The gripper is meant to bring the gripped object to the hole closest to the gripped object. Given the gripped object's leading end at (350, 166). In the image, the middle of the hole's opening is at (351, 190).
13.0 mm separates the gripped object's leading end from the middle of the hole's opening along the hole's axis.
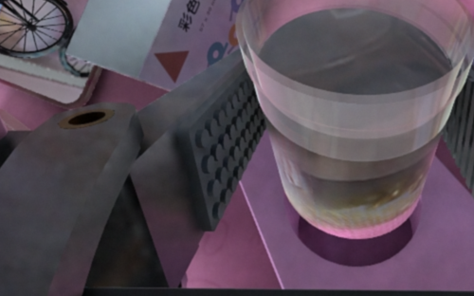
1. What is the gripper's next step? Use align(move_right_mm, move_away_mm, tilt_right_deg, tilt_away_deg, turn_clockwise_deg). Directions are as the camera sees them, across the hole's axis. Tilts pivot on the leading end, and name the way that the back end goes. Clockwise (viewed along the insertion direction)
align(-0.5, -2.7, -3, -1, 0)

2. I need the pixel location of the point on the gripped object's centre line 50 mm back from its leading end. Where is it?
(352, 58)

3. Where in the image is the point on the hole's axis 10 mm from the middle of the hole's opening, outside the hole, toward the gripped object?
(349, 177)

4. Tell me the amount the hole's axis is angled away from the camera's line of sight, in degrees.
28°

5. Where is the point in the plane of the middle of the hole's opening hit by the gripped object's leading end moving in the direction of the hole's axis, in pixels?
(351, 184)

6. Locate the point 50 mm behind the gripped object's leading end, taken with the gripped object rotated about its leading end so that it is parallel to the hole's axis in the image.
(341, 60)

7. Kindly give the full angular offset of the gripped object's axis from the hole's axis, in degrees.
3°
